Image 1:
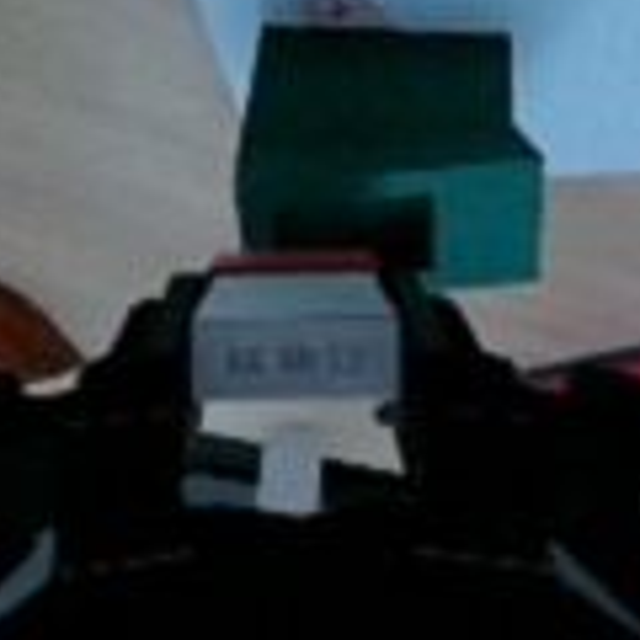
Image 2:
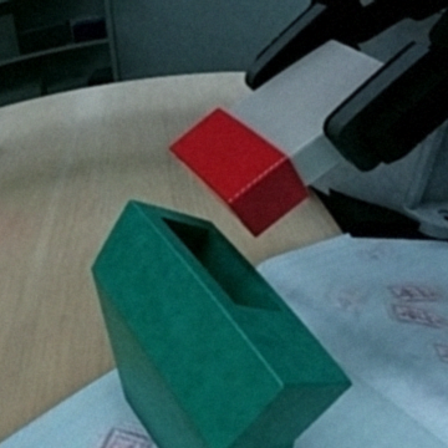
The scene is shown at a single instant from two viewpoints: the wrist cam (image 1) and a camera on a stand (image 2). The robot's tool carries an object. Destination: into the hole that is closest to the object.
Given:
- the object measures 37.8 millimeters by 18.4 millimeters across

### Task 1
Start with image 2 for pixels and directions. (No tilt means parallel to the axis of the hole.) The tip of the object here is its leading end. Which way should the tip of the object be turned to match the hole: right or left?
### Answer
Right
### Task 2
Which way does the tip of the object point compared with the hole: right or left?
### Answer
Left
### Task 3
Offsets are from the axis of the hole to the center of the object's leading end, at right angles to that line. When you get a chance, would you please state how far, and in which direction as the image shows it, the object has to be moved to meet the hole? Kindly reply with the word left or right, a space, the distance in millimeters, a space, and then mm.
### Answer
right 15 mm
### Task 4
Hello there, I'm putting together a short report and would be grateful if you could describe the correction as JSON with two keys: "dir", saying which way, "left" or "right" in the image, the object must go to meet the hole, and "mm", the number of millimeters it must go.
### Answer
{"dir": "right", "mm": 15}
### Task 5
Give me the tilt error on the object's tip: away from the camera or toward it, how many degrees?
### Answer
Toward the camera, 15°
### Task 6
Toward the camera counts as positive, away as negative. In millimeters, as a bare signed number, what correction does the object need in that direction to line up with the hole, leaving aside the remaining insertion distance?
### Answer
8
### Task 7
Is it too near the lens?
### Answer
No
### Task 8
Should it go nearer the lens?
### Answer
Yes
